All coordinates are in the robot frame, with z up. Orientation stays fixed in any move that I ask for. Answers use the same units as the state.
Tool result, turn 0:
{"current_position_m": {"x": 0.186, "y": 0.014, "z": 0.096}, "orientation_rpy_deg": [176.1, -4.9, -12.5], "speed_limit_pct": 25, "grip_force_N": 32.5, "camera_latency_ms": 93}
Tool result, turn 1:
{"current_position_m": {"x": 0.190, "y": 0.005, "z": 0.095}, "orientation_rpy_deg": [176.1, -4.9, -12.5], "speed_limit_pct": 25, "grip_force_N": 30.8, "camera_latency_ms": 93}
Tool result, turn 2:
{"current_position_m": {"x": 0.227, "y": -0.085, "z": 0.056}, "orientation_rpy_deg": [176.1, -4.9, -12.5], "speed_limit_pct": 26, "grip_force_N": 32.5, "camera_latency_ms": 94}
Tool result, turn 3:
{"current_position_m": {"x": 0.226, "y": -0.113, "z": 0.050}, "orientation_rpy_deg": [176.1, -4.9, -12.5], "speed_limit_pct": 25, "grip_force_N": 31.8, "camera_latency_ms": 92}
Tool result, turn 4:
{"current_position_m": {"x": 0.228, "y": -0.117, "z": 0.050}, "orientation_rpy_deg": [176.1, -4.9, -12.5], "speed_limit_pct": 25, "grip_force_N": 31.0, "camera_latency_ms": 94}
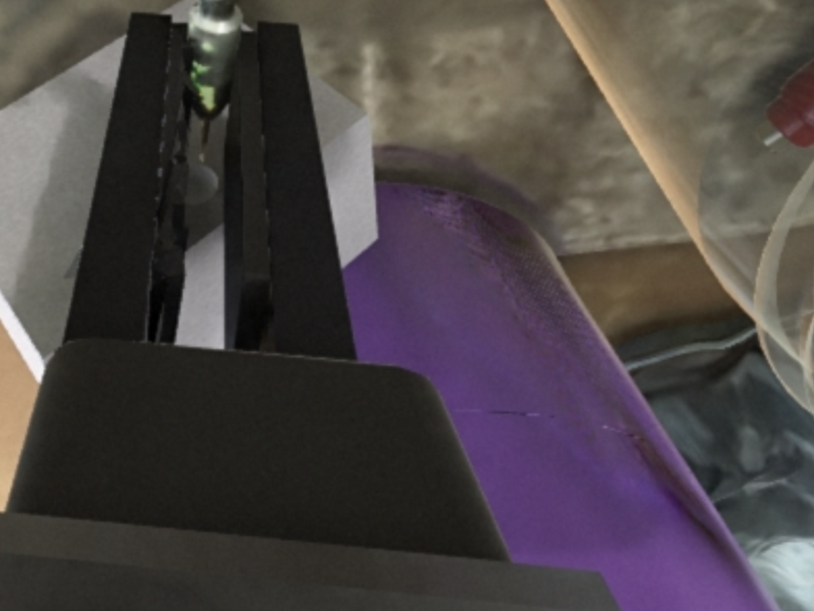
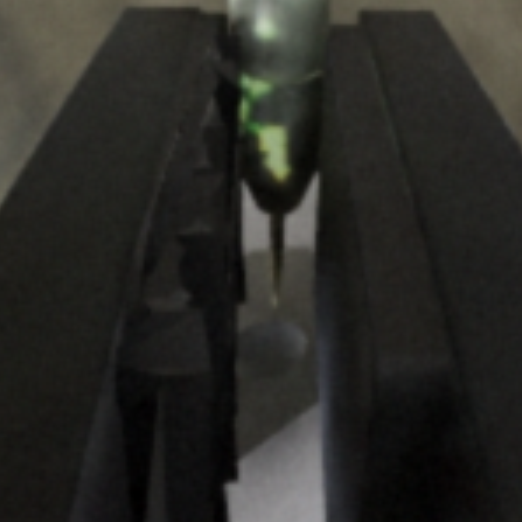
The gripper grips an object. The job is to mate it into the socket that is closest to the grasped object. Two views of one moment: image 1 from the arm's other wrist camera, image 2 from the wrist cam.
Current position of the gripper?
{"x": 0.228, "y": -0.117, "z": 0.050}
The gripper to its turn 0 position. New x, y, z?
{"x": 0.186, "y": 0.014, "z": 0.096}
